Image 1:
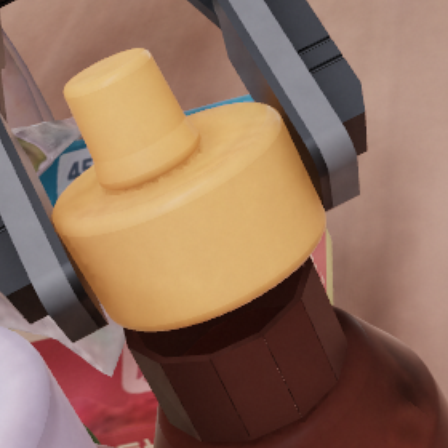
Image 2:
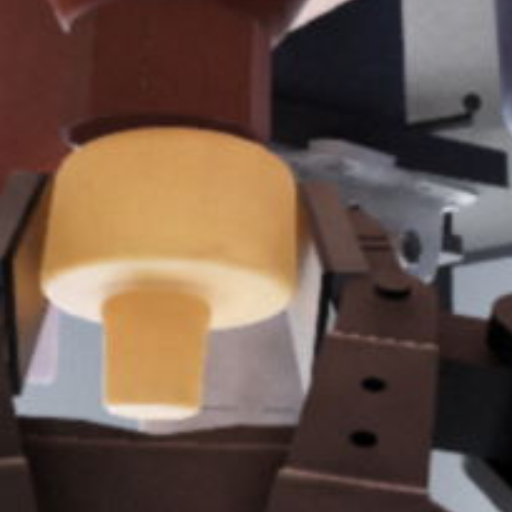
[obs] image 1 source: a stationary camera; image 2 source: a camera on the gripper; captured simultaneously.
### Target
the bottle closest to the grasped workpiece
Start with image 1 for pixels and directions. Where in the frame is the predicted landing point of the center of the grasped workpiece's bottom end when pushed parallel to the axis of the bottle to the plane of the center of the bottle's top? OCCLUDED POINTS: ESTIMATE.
[230, 291]

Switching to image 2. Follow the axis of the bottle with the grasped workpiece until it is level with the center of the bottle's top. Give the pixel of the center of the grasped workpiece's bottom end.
[177, 146]

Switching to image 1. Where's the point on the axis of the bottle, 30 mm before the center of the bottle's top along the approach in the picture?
[145, 149]

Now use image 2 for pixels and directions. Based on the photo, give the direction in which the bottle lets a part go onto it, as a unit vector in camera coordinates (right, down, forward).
[0.03, -0.96, 0.27]

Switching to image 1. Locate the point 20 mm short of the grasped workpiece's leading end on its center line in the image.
[167, 162]

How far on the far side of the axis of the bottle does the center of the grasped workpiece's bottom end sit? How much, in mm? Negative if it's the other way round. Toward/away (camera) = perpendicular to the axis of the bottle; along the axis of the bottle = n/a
-3

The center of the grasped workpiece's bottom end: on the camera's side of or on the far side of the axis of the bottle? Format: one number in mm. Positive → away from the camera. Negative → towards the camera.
-3

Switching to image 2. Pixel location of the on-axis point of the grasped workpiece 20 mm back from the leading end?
[172, 292]

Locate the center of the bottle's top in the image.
[163, 142]

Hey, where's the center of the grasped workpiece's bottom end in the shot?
[175, 179]

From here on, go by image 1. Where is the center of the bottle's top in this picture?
[214, 289]

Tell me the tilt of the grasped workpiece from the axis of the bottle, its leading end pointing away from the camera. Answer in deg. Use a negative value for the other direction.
-11.8

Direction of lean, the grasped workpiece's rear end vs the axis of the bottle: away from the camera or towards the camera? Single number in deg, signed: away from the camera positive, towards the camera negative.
+11.8

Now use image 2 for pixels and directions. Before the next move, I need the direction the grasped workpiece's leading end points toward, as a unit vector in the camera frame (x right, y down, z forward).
[0.01, -0.89, 0.46]

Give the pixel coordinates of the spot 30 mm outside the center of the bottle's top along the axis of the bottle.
[156, 321]

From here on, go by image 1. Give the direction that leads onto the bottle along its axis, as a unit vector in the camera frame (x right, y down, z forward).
[0.39, 0.80, 0.46]

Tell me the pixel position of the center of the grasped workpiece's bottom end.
[218, 266]

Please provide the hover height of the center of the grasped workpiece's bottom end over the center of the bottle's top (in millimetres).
6
